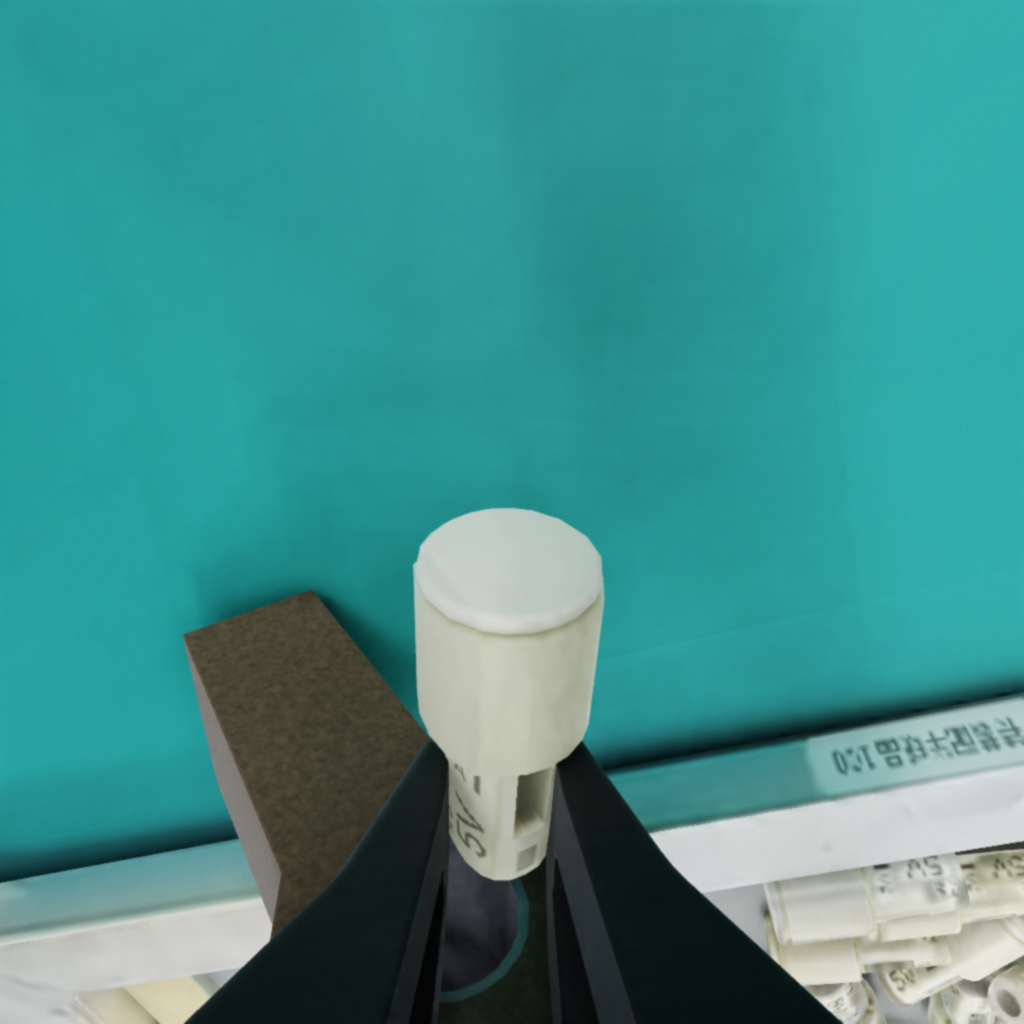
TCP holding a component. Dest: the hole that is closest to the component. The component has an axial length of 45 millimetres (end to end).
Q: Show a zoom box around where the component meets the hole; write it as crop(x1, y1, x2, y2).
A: crop(310, 394, 940, 1024)
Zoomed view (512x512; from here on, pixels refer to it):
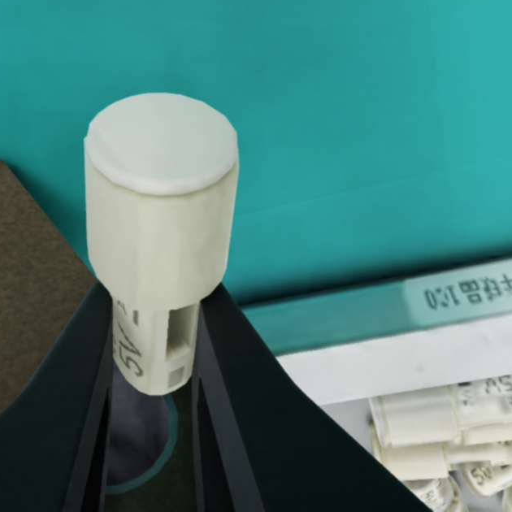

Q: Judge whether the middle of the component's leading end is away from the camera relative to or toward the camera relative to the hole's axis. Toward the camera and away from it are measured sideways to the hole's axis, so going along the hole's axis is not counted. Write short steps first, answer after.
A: Leading end at [151, 356], hole at [104, 422]
Gap along the axis ≈ 21.7 mm
Pushed straight in, it lands at [148, 433]
Its miss has a component of 12.0 px toward the camera
Scale that way ≈ 5.36 px/mm
Offset = 12.0 / 5.36 = 2.2 mm
=> toward

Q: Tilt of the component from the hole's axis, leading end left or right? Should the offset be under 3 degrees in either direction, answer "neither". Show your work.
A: Leading end at [151, 356]
30 mm back along its center line: [158, 218]
If it were straight, that would be at [157, 218]
The difference has a component of 1.1 px right
At about 7.41 px/mm, that's 1.1 / 7.41 = 0.1 mm
Its tail end leans asin(0.1 / 30) = 0° that way
=> neither

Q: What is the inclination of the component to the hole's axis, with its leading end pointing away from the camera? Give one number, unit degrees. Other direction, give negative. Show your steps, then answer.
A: Leading end at [151, 356]
30 mm back along its center line: [158, 218]
If it were straight, that would be at [157, 218]
The difference has a component of 0.1 px away from the camera
At about 5.23 px/mm, that's 0.1 / 5.23 = 0.0 mm
Its tail end leans asin(0.0 / 30) = 0° that way
=> 0
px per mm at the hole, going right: 5.7
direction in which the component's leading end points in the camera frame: [-0.04, 0.83, 0.56]
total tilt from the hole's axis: 0 degrees
